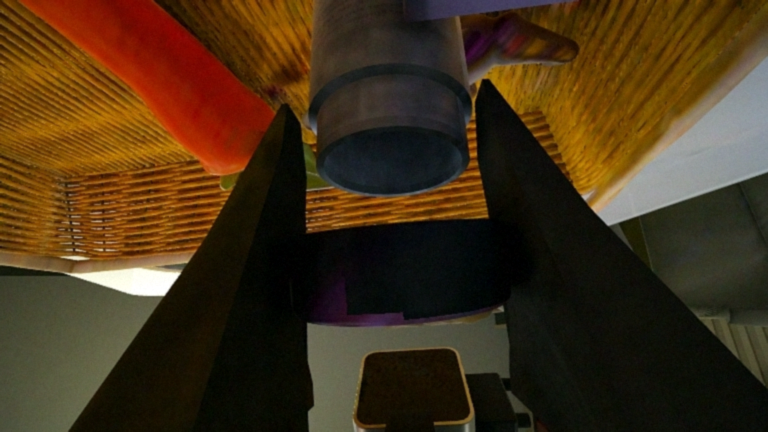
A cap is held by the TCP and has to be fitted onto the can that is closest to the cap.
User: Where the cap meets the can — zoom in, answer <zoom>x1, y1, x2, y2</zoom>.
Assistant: <zoom>230, 20, 550, 340</zoom>
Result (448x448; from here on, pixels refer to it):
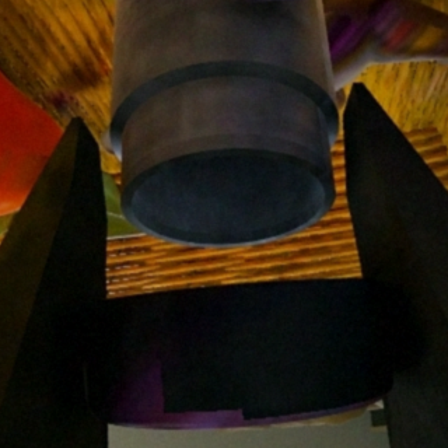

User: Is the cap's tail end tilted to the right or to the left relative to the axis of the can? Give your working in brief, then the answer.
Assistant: Leading end at (230, 295)
10 mm back along its center line: (235, 354)
If it were straight, that would be at (233, 354)
The difference has a component of 2.0 px to the right
At about 6.05 px/mm, that's 2.0 / 6.05 = 0.3 mm
Its tail end leans asin(0.3 / 10) = 2° that way, so its leading end points to the left
Final answer: Right

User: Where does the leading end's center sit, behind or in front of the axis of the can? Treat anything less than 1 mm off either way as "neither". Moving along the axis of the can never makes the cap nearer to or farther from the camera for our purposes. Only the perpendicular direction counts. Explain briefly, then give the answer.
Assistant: Leading end at (230, 295), can at (227, 208)
Gap along the axis ≈ 18.2 mm
Pushed straight on, it lands at (225, 199)
Its miss has a component of 8.8 px toward the viewer
Scale that way ≈ 2.46 px/mm
Offset = 8.8 / 2.46 = 3.6 mm
Final answer: In front

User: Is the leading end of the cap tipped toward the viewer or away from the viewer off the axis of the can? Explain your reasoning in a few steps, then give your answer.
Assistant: If it were straight, the cap would be seen about 74° from end-on
It's seen about 87° from end-on
Its tail end leans 87 - 74 = 13° away from the viewer, so its leading end points toward the viewer
Final answer: Toward
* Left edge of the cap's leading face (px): (86, 307)
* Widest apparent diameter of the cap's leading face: 303 px
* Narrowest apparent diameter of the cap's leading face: 19 px
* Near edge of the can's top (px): (224, 147)
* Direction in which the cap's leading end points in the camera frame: [-0.08, -0.99, 0.10]
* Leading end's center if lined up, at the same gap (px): (232, 300)
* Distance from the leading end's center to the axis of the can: 3.6 mm
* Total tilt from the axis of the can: 13°
